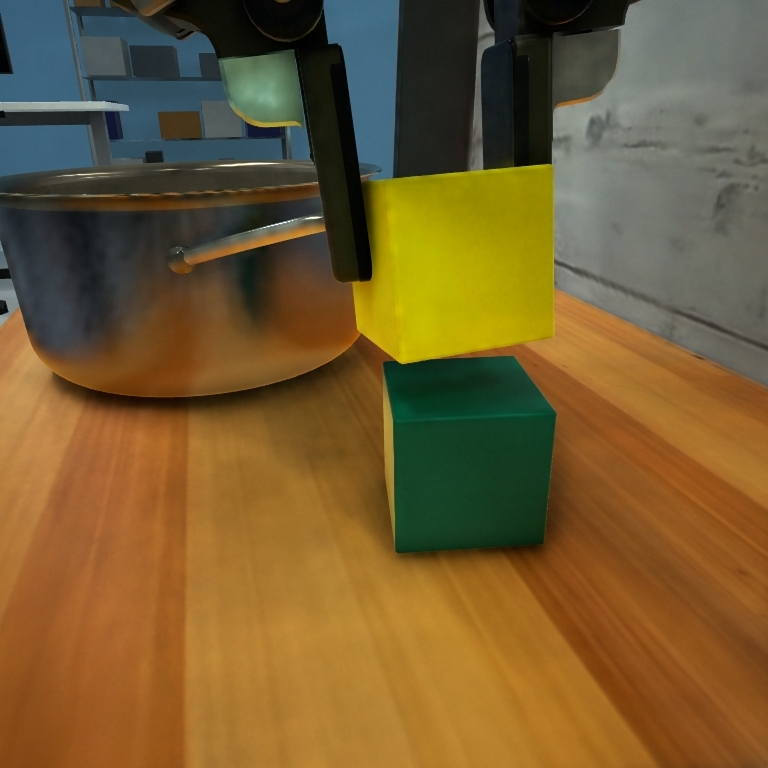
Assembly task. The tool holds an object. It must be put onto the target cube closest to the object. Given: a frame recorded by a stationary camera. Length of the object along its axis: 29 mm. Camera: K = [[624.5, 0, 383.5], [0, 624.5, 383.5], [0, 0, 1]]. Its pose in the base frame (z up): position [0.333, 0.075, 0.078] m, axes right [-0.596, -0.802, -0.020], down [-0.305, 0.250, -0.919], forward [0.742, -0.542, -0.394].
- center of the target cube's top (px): x=461, y=383
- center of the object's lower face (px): x=448, y=334
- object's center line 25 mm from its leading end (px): x=440, y=199
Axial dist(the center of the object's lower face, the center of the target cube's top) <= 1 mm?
no
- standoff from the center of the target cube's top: 10.0 mm
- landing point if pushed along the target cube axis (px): x=447, y=382
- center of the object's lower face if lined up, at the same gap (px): x=462, y=335
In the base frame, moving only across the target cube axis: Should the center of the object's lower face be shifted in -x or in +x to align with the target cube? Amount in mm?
-x, 2.0 mm
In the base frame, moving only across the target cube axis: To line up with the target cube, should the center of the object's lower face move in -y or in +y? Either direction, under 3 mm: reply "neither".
neither
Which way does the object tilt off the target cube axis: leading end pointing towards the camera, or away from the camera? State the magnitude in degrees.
towards, 5°
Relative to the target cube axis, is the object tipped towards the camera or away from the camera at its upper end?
away
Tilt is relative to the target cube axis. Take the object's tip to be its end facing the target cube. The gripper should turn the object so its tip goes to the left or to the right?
So the tip goes to the left.
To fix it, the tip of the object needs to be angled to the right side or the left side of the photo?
It needs to be angled to the left side.
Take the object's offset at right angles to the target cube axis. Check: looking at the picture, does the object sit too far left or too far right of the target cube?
Too far left
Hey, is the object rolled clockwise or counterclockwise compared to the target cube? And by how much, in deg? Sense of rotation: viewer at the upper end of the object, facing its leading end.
counterclockwise, 13°
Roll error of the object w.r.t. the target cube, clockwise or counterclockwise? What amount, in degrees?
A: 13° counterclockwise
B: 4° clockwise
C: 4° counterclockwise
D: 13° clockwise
A
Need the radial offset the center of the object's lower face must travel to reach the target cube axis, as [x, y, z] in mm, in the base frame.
[-2.0, -1.9, 0.0]
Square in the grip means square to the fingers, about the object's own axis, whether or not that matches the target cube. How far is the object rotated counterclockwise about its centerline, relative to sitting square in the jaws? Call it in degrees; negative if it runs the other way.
11
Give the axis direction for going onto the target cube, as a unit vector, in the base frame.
[0.00, 0.00, -1.00]
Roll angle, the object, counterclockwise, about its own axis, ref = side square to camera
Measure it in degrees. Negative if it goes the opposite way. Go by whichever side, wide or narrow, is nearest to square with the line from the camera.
22
